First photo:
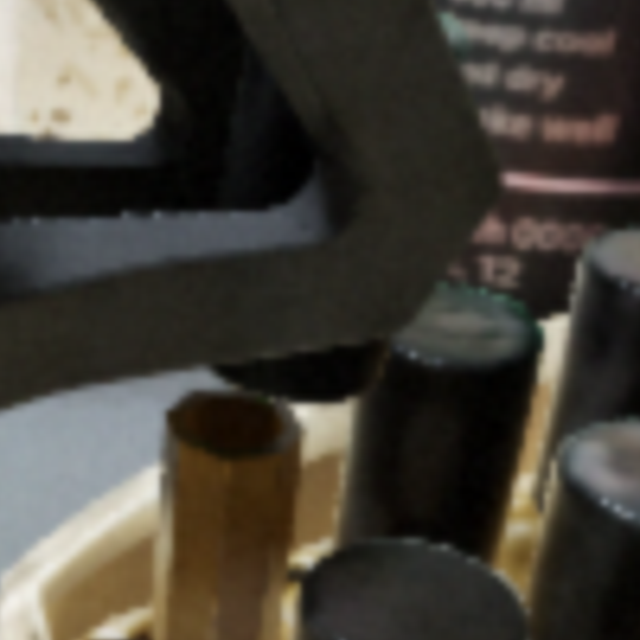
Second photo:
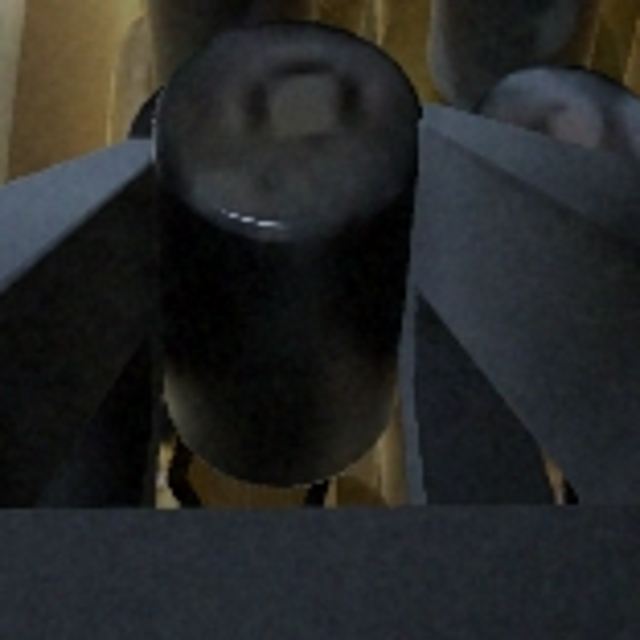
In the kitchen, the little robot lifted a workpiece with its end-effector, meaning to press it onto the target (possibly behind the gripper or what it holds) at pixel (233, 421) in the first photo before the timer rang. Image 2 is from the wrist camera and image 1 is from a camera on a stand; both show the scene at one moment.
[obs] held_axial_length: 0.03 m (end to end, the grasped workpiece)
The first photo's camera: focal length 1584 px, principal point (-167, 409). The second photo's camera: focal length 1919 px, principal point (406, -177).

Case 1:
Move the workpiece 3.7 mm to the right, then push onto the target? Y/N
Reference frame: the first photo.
No. That move goes the wrong way. Tilt the workpiece's rear end 5 deg to the left and 2 deg nearer to the camera, pivoting on its bottom. Shift the workpiece 3.7 mm to the left. Then slide it straight on.
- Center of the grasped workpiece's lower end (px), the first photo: (284, 360)
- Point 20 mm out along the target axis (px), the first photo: (253, 213)
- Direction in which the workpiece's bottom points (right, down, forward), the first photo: [-0.05, 0.85, 0.53]
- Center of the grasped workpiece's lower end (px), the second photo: (282, 385)
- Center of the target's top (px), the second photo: (250, 466)
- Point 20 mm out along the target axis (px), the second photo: (243, 337)
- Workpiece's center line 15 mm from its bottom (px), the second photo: (286, 260)
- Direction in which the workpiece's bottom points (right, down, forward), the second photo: [-0.06, 0.72, 0.69]
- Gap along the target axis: 6.6 mm
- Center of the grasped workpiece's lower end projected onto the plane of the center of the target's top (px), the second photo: (283, 425)
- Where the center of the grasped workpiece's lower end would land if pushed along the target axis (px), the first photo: (276, 427)
